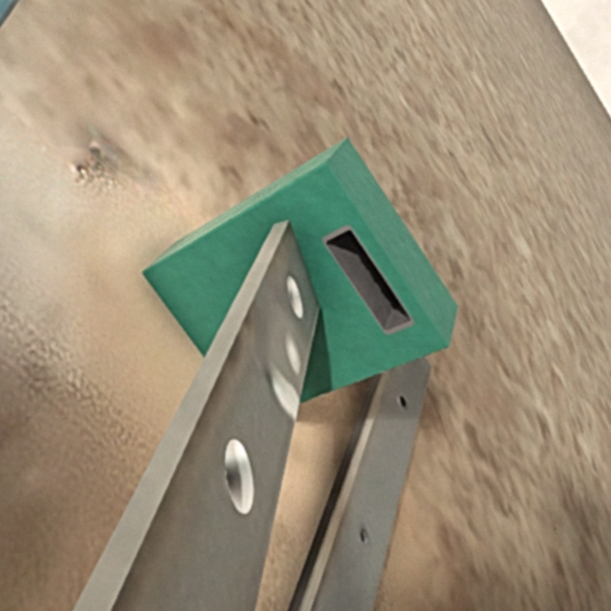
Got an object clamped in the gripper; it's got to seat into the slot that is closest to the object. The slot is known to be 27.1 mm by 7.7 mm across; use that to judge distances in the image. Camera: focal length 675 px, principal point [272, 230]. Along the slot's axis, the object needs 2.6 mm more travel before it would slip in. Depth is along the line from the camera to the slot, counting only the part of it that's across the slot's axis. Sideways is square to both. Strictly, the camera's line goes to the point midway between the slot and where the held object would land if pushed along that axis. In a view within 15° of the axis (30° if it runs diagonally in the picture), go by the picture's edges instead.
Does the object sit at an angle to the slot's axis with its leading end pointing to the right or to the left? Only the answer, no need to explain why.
Left

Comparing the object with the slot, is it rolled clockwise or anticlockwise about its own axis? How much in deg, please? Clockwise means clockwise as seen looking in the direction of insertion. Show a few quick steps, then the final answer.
Across its leading end, its midline runs from [289, 268] to [305, 263]
Matched to the slot, that would run from [290, 270] to [304, 261]
So it's rolled about 15° clockwise
Answer: 15° clockwise

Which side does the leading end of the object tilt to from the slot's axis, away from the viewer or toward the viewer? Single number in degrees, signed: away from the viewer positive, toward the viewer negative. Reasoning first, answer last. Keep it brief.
If it were straight, the object would be seen about 33° from end-on
It's seen about 21° from end-on
Its back end leans 33 - 21 = 12° toward the viewer, so its leading end points away from the viewer
Answer: +12
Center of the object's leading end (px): [297, 265]
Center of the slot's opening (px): [368, 281]
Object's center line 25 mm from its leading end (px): [283, 307]
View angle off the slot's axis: 31°
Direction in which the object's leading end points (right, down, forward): [0.15, -0.29, 0.94]
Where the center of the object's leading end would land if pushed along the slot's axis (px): [300, 261]
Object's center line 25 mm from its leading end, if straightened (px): [260, 318]
